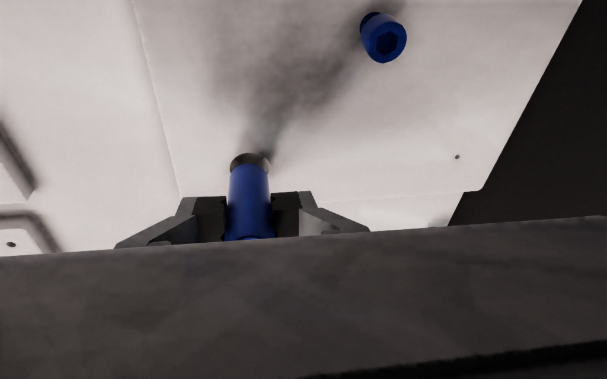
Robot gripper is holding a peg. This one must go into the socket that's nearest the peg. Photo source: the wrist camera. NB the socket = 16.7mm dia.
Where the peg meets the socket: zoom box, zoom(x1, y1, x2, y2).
zoom(140, 100, 340, 300)
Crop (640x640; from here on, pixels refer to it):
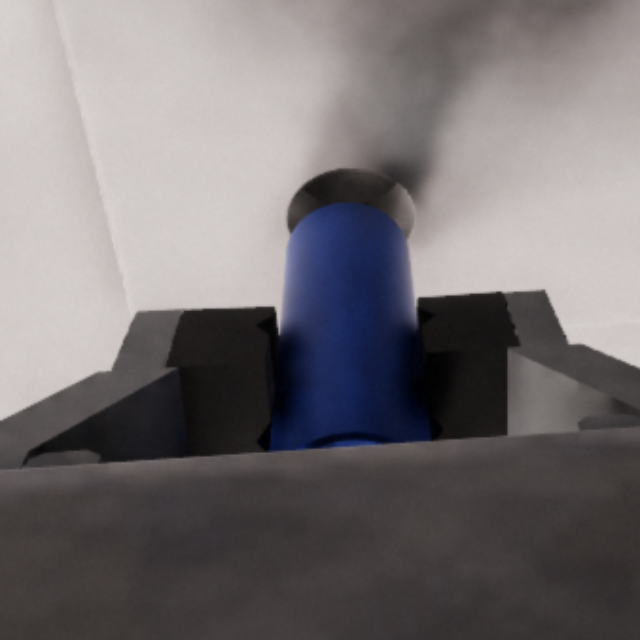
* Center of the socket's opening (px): (351,219)
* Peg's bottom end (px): (348,255)
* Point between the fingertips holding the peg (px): (350,354)
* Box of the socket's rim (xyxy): [287, 168, 414, 266]
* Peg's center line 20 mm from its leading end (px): (349,337)
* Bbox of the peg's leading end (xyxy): [286, 201, 408, 307]
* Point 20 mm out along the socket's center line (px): (358,323)
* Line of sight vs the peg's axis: 28 degrees
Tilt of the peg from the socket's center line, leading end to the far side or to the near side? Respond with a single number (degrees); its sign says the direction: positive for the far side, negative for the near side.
13
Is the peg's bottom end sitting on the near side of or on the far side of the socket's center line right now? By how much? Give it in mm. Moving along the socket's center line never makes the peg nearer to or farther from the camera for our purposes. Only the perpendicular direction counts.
1.5 mm to the far side
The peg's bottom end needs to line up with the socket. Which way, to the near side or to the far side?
Near side
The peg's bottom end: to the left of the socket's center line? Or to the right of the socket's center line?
Left
